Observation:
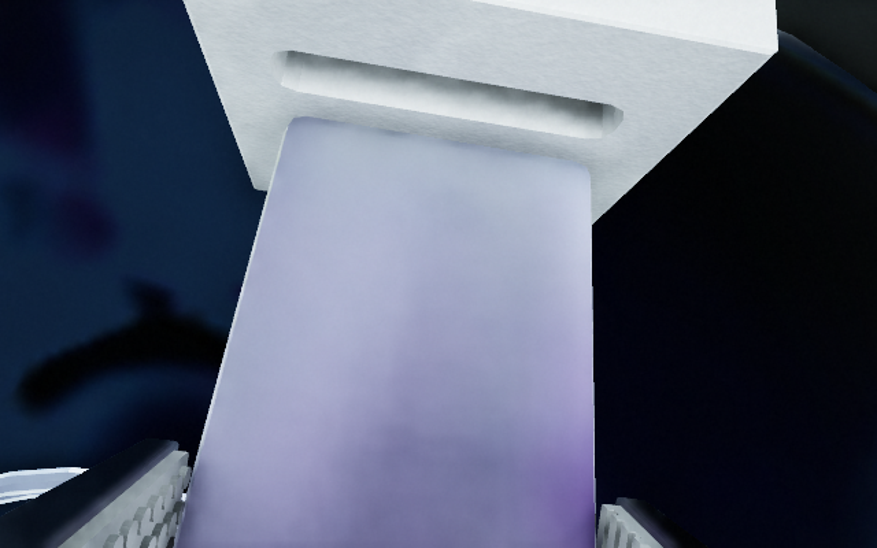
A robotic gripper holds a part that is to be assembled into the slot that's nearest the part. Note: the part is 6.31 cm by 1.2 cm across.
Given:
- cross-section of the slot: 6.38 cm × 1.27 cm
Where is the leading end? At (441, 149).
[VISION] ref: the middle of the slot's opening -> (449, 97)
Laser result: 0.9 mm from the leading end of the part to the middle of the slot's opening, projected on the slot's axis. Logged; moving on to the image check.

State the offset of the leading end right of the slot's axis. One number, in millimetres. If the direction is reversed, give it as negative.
-0.5
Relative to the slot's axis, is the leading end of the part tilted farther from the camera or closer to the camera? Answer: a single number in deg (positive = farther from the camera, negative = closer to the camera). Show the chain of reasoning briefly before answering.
If it were straight, the part would be seen about 62° from end-on
It's seen about 52° from end-on
Its back end leans 62 - 52 = 10° closer to the camera, so its leading end points farther from the camera
Answer: 10
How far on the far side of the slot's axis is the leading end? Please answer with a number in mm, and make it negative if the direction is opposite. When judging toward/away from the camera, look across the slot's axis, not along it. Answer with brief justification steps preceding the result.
Leading end at (441, 149), slot at (449, 97)
Gap along the axis ≈ 0.9 mm
Pushed straight in, it lands at (441, 145)
Its miss has a component of 47.7 px farther from the camera
Scale that way ≈ 2.62 px/mm
Offset = 47.7 / 2.62 = 18.2 mm
Answer: 18.2
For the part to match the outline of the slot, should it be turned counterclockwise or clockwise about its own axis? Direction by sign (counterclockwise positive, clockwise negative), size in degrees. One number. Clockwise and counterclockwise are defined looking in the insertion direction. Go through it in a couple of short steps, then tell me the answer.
Across its leading end, its midline runs from (294, 123) to (582, 173)
Matched to the slot, that would run from (294, 123) to (581, 173)
So it's rolled about 0°
Answer: 0
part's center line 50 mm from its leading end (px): (413, 380)
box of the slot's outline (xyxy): [266, 46, 633, 142]
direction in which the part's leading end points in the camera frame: [0.10, -0.89, 0.45]
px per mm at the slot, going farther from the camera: 3.0
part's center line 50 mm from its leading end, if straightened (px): (413, 390)
